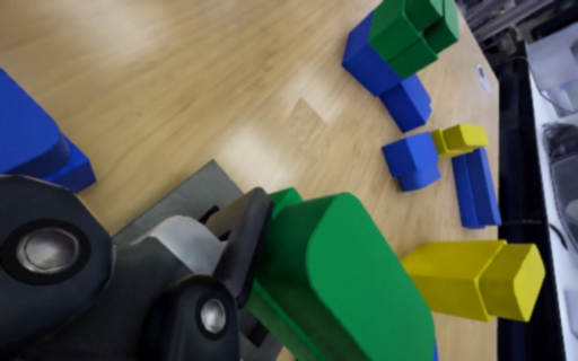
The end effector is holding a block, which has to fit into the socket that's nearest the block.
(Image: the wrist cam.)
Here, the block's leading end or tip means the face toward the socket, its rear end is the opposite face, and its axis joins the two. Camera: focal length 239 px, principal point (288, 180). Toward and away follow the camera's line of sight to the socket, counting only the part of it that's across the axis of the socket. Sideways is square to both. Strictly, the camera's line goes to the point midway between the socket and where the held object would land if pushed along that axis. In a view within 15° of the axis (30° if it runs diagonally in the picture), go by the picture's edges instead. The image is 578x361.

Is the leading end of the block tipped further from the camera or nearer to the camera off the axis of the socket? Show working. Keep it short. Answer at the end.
If it were straight, the block would be seen about 34° from end-on
It's seen about 40° from end-on
Its rear end leans 40 - 34 = 6° further from the camera, so its leading end points nearer to the camera
Answer: Nearer
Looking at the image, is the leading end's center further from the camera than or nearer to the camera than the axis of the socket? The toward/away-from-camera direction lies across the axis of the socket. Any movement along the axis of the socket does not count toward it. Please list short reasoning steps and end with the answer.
Leading end at (287, 284), socket at (236, 275)
Gap along the axis ≈ 36.4 mm
Pushed straight in, it lands at (246, 276)
Its miss has a component of 10.1 px further from the camera
Scale that way ≈ 1.86 px/mm
Offset = 10.1 / 1.86 = 5.4 mm
Answer: Further
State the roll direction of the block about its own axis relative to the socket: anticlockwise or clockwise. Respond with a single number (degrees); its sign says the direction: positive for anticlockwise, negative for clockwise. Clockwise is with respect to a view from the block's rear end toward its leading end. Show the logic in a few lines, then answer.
Across its leading end, its midline runs from (263, 324) to (306, 252)
Matched to the socket, that would run from (263, 325) to (306, 252)
So it's rolled about 0°
Answer: 0
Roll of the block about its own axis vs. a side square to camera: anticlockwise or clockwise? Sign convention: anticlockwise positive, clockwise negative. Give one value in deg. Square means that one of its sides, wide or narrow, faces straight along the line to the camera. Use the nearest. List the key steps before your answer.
Across its leading end, its midline runs from (263, 324) to (306, 252)
Square to the camera, that would run from (280, 332) to (292, 243)
So it's rolled about 31° clockwise
Answer: -31
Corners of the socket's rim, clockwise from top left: (158, 256), (215, 204), (295, 289), (258, 349)
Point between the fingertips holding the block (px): (303, 273)
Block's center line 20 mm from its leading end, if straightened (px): (322, 292)
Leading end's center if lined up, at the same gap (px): (274, 283)
